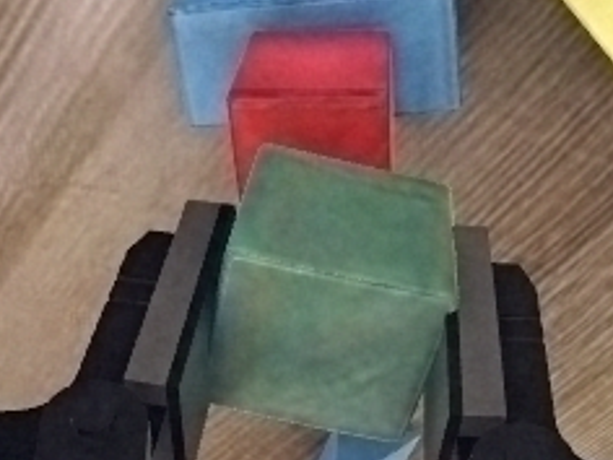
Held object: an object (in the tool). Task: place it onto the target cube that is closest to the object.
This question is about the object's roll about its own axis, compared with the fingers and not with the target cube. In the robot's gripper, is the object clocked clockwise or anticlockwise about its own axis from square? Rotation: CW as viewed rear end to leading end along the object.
clockwise

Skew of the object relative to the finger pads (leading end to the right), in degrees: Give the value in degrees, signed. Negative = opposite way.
0

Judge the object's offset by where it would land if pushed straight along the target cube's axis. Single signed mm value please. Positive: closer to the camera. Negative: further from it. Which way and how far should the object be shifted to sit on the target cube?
-2

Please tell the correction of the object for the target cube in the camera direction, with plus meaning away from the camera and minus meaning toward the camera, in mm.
+2 mm

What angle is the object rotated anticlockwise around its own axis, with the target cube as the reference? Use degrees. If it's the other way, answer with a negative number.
-15
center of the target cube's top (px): [311, 166]
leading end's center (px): [337, 236]
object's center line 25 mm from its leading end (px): [324, 341]
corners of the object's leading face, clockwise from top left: [260, 137], [456, 182], [405, 322], [228, 283]
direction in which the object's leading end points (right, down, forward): [0.09, -0.35, 0.93]
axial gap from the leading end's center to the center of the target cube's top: 23 mm
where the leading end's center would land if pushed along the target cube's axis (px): [344, 160]
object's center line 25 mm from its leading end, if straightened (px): [325, 345]
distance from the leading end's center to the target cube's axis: 6 mm
